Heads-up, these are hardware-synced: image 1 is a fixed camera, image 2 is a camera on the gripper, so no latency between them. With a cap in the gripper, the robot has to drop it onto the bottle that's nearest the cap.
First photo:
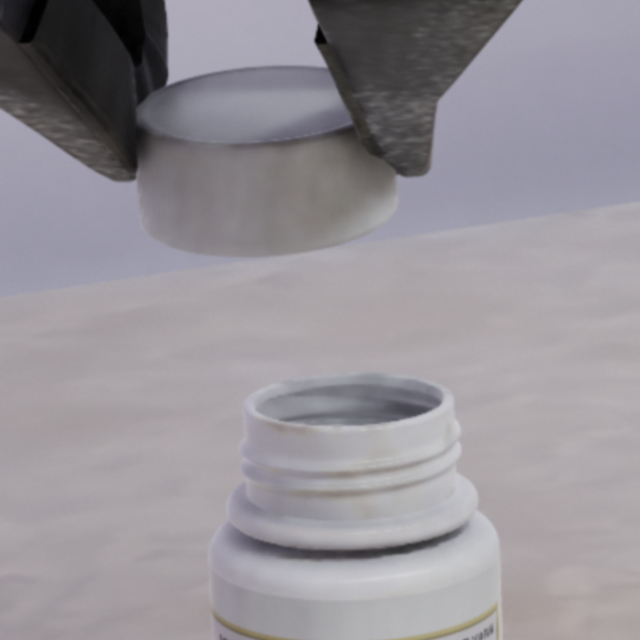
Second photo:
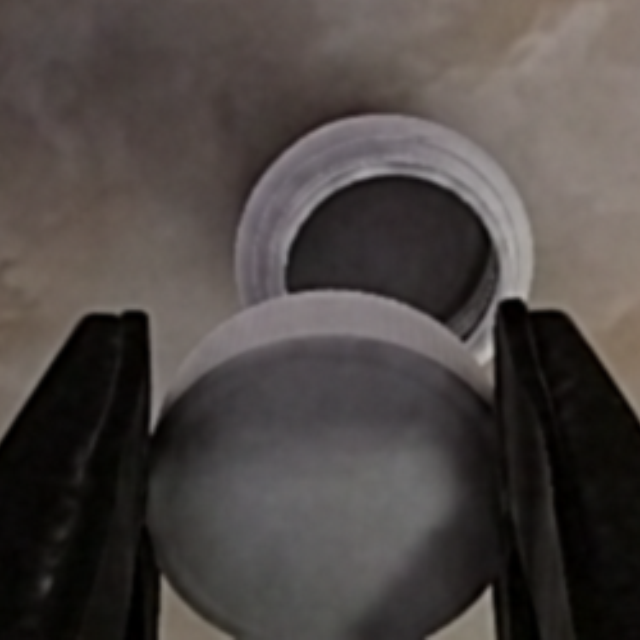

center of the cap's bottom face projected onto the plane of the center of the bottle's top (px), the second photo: (329, 390)
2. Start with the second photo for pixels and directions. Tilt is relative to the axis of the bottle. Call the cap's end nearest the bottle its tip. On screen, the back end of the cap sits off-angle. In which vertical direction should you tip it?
Up
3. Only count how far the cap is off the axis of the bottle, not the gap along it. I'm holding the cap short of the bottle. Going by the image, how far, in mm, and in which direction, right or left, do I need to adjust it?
6.3 mm, right
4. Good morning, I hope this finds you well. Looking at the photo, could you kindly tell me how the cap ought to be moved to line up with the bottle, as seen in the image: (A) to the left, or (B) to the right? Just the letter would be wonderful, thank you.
B
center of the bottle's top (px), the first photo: (348, 399)
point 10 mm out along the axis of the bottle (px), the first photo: (345, 315)
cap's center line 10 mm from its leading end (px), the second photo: (330, 495)
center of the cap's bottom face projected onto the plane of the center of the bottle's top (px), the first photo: (277, 427)
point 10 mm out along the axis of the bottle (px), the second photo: (398, 291)
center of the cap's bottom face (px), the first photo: (268, 212)
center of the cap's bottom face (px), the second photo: (331, 449)
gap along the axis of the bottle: 0.0248 m
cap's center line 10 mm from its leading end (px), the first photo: (262, 126)
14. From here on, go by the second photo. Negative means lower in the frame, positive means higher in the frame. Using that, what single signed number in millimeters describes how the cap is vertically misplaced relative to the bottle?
-11.8 mm
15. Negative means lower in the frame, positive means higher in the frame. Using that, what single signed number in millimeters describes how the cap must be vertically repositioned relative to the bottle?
+11.8 mm
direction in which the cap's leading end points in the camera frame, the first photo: [0.07, 0.93, 0.36]
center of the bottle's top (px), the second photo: (392, 278)
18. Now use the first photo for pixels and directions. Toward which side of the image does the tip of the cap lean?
Right
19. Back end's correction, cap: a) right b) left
a
